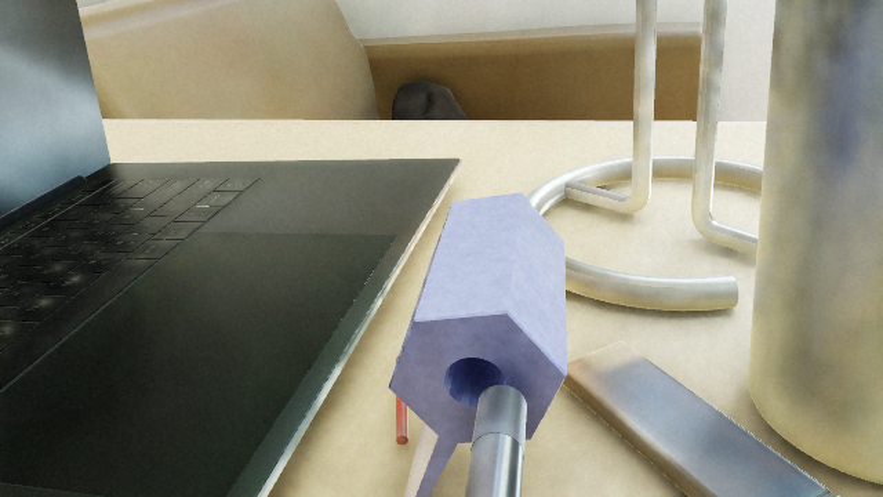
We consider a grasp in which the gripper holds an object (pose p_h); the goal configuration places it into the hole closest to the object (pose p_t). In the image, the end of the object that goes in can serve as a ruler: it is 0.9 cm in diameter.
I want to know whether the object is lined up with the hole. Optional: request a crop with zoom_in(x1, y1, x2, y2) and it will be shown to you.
zoom_in(400, 287, 610, 497)
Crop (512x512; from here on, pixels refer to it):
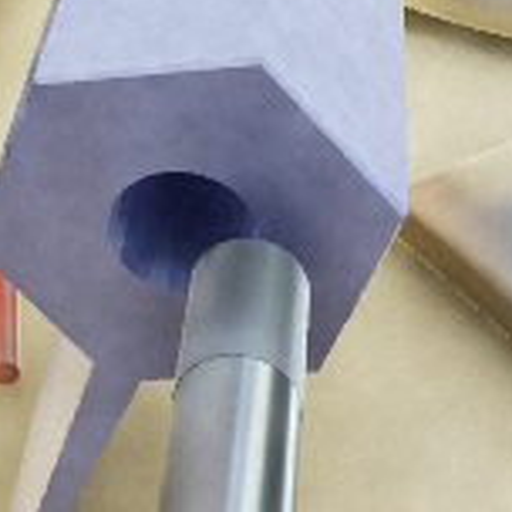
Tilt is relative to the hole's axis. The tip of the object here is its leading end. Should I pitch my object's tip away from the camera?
No.
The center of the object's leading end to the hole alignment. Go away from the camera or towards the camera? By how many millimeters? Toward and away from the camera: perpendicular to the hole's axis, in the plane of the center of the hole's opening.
Towards, 2 mm
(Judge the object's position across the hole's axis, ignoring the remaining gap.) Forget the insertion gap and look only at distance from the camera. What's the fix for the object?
Move it toward the camera.
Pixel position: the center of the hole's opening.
[182, 233]
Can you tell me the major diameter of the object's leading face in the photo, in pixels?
118 px
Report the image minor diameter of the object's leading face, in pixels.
98 px
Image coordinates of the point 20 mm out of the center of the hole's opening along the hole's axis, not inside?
[152, 417]
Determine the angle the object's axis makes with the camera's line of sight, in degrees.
35 degrees
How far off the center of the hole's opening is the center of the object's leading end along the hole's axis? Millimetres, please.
2 mm
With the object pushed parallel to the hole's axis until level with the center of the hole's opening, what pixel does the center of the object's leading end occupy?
[252, 260]
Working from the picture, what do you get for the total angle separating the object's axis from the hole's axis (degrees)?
6 degrees
